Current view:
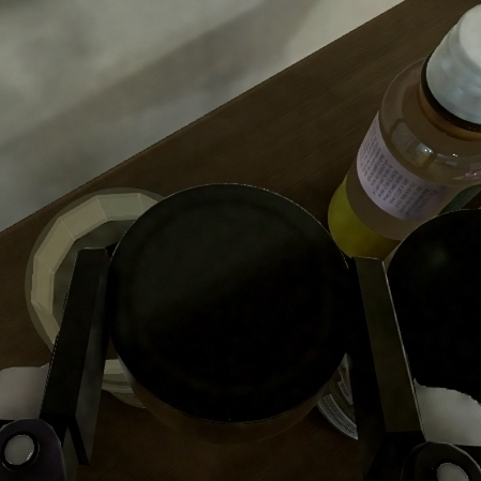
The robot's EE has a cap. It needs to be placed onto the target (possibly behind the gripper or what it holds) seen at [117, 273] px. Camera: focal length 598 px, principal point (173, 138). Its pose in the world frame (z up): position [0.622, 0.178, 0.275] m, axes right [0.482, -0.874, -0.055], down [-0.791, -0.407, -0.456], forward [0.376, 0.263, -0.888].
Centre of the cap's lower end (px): (225, 323)
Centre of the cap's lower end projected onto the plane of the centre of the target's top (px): (224, 328)
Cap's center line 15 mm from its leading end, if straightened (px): (226, 310)
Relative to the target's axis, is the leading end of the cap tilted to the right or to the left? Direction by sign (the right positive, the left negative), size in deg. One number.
-1
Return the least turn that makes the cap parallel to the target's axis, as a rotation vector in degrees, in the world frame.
[4, -9, 0]
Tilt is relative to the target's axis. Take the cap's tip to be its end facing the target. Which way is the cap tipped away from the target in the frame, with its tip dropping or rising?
dropping
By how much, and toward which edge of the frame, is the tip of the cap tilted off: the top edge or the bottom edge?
10° toward the bottom edge
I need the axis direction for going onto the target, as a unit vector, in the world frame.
[0.00, 0.00, -1.00]
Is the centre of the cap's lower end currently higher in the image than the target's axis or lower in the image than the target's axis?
Lower
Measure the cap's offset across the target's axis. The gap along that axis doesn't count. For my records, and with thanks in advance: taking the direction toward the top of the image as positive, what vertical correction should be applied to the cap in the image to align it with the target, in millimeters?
+15 mm
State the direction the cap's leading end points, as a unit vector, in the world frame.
[-0.16, -0.08, -0.98]
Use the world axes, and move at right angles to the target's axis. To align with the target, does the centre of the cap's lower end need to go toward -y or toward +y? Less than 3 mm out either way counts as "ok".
+y
